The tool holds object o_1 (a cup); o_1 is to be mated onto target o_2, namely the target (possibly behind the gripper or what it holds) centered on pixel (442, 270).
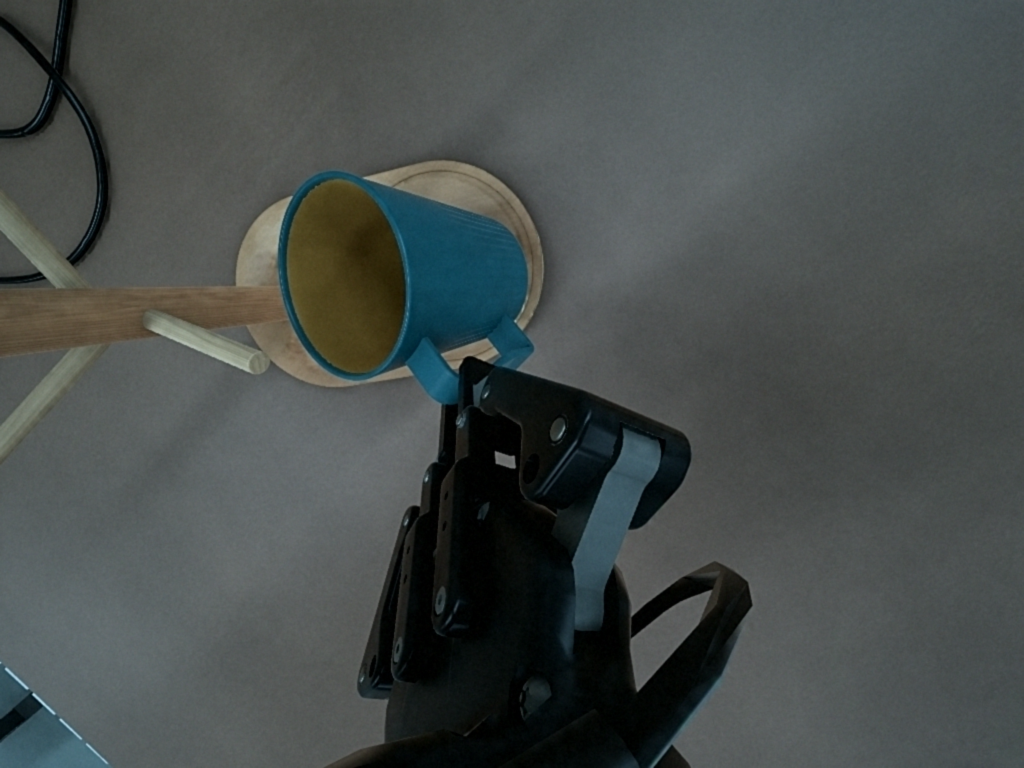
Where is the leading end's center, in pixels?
(479, 279)

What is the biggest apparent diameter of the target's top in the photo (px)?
192

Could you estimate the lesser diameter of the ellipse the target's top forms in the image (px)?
177

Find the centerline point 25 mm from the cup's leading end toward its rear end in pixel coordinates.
(452, 279)

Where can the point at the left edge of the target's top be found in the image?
(355, 270)

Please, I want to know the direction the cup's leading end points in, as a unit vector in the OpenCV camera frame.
[0.52, -0.22, 0.82]

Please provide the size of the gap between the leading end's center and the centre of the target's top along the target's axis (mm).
26.0

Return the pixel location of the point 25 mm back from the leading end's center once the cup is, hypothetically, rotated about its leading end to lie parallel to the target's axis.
(469, 278)

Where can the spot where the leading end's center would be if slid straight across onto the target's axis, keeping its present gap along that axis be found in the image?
(429, 269)

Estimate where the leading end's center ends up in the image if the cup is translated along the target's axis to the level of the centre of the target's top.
(487, 279)

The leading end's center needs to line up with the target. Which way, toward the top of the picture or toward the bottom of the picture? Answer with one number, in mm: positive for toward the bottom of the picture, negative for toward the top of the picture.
-5.8

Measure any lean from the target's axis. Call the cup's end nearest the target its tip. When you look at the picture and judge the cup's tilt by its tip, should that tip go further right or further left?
The tip should go further left.

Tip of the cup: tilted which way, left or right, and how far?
24° to the right

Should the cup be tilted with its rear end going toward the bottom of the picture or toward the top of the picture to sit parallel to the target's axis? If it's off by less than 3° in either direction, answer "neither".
neither
